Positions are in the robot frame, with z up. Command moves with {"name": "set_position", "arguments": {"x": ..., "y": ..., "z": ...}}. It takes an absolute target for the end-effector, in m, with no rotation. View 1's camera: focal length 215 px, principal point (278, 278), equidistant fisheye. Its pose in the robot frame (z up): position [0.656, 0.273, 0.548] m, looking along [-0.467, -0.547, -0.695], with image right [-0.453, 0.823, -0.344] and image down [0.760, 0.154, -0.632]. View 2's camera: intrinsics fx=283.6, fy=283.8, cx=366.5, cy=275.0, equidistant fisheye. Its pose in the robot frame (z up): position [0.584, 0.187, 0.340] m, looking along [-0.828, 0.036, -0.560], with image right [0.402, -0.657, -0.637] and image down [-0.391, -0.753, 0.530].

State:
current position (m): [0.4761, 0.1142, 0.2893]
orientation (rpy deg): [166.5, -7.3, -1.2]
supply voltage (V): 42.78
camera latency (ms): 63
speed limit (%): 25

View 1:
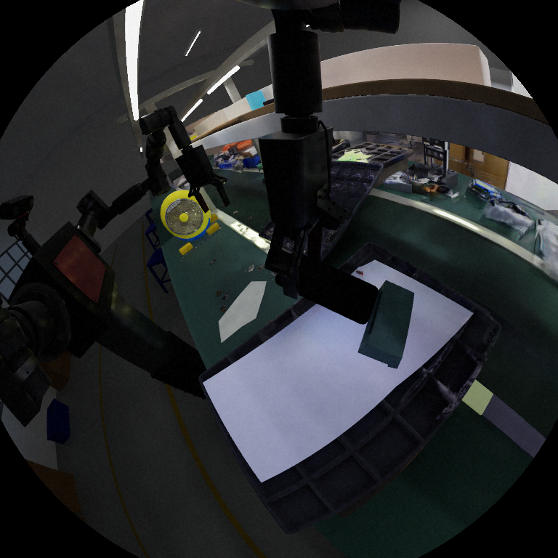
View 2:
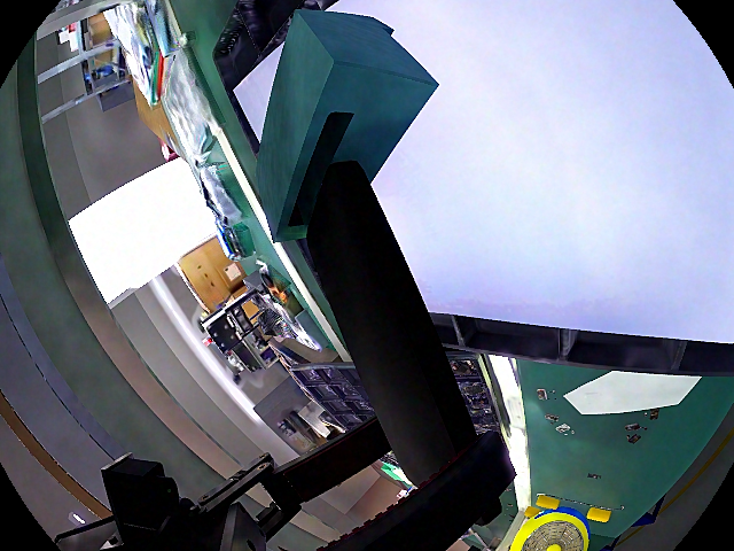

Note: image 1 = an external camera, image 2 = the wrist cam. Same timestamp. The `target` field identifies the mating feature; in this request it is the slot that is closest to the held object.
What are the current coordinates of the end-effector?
[0.4761, 0.1142, 0.2893]
